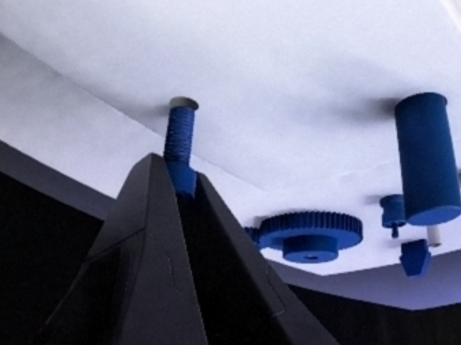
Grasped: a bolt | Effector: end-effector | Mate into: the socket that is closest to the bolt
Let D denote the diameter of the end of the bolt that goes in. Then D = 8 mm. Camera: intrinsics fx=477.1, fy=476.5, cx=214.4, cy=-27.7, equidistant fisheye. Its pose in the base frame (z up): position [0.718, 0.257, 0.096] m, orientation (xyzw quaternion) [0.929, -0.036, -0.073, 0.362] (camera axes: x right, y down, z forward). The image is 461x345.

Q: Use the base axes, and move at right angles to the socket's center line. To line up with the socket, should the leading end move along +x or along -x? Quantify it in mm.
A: +x, 1 mm
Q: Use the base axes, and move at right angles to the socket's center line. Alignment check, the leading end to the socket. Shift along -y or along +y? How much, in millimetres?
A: +y, 4 mm
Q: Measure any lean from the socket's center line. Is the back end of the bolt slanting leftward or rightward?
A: It slants rightward.
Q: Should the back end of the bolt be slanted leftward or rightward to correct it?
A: It should be slanted leftward.
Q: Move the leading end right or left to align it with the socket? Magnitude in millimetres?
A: 0 mm
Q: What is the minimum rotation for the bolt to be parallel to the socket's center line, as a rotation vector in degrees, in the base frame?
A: [1, -2, 0]
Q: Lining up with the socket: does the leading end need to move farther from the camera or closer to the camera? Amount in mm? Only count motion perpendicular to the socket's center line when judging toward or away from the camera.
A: Closer, 4 mm
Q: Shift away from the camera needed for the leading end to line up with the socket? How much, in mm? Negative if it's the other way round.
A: -4
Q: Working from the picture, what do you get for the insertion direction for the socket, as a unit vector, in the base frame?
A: [0.00, 0.00, -1.00]
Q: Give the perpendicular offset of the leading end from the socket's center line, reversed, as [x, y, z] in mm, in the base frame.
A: [1.0, 3.6, 0.0]
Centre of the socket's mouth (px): (183, 104)
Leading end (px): (182, 112)
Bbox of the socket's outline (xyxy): [169, 97, 198, 112]
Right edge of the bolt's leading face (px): (195, 114)
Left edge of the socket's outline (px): (169, 102)
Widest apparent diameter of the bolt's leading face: 26 px
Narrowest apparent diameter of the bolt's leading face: 13 px
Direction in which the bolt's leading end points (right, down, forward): [0.07, -0.67, 0.74]
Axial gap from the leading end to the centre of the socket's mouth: 1 mm
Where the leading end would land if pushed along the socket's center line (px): (182, 110)
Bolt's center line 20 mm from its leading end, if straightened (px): (172, 170)
